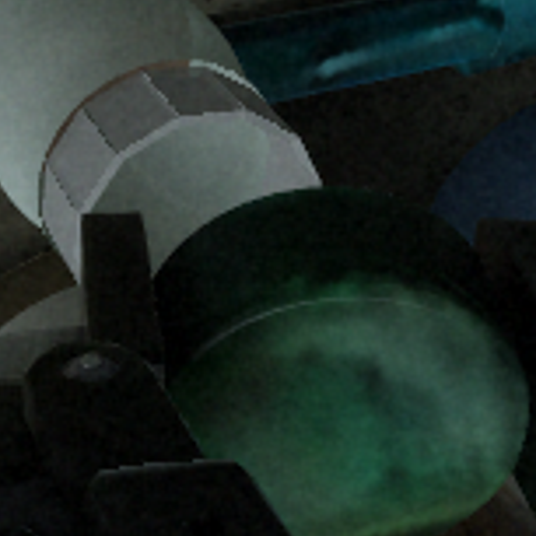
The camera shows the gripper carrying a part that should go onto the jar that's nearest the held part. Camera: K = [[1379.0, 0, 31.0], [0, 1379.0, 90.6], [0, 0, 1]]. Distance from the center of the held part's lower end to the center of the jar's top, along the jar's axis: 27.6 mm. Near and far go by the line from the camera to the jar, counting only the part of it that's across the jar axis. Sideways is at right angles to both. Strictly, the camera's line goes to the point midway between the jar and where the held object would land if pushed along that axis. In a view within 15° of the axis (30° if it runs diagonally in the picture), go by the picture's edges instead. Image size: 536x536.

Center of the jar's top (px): [199, 230]
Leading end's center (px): [313, 329]
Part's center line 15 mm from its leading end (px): [334, 423]
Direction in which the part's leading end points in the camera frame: [0.02, -0.52, 0.85]
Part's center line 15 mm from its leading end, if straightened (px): [376, 409]
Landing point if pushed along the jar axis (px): [220, 211]

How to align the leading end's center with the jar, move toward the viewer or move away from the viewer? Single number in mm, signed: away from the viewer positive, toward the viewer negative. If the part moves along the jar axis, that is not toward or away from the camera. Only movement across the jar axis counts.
1

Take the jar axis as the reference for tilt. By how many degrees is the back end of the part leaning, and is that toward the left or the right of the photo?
17.3°, toward the left.

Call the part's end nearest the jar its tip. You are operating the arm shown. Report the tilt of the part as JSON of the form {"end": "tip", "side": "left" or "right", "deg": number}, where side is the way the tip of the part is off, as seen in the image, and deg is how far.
{"end": "tip", "side": "right", "deg": 17.3}
